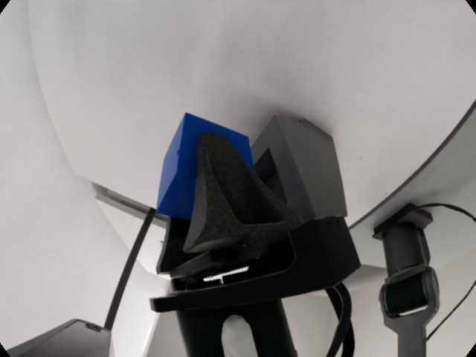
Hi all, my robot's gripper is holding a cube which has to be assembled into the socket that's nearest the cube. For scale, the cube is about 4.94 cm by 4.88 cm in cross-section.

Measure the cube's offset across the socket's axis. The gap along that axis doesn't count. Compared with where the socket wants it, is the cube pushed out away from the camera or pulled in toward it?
Pulled in

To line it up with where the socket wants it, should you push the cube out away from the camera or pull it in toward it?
Push out

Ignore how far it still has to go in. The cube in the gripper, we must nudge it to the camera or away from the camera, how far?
Away from the camera, 11 mm.

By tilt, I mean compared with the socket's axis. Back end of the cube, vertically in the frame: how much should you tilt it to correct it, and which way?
9.7°, down

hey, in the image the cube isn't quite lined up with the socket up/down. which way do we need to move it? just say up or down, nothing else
down

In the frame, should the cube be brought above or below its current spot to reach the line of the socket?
Below

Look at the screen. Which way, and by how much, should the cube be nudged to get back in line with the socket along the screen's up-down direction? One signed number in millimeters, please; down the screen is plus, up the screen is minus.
+4 mm

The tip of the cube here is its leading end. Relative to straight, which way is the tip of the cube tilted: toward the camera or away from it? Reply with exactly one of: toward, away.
away

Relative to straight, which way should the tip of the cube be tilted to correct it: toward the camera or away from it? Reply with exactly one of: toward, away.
toward

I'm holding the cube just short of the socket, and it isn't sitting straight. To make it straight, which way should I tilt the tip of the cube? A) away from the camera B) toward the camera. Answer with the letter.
B
